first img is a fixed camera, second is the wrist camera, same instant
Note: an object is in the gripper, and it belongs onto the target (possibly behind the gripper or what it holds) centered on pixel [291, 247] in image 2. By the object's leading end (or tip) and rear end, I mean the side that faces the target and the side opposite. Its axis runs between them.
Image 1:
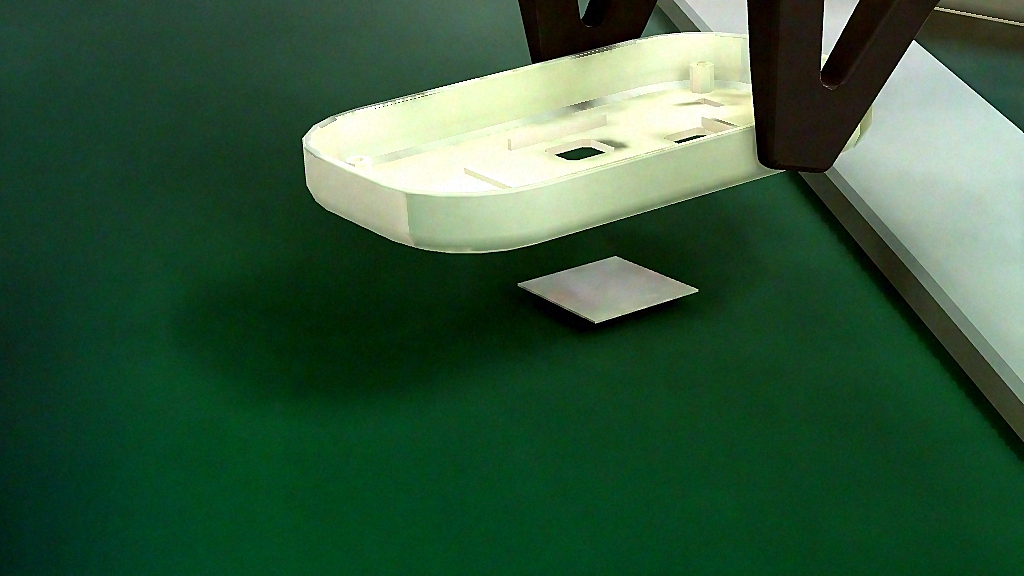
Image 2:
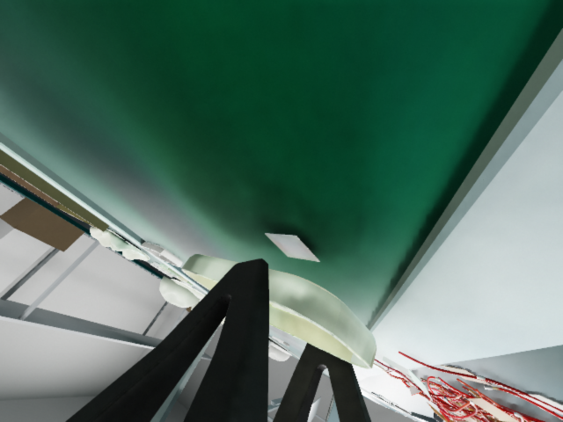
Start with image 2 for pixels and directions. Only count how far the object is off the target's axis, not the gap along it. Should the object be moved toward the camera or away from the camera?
toward the camera
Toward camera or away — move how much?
3 mm toward the camera.
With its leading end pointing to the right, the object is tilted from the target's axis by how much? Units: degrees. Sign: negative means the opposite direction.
1
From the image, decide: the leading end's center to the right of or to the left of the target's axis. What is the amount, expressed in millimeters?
1 mm left
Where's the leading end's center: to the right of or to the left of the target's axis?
left
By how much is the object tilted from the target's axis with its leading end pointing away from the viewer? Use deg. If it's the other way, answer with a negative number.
1
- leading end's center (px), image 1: [595, 166]
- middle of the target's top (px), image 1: [606, 286]
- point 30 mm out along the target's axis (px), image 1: [602, 124]
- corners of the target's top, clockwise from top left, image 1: [516, 284], [616, 253], [697, 289], [595, 322]
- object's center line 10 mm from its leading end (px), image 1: [592, 110]
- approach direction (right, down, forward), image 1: [0.04, 0.93, 0.38]
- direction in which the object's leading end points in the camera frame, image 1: [0.05, 0.93, 0.36]
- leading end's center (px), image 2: [268, 288]
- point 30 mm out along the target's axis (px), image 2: [264, 302]
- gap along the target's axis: 23 mm
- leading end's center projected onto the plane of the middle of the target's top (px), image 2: [289, 248]
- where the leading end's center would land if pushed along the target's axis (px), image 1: [598, 292]
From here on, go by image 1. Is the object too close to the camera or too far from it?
Too close
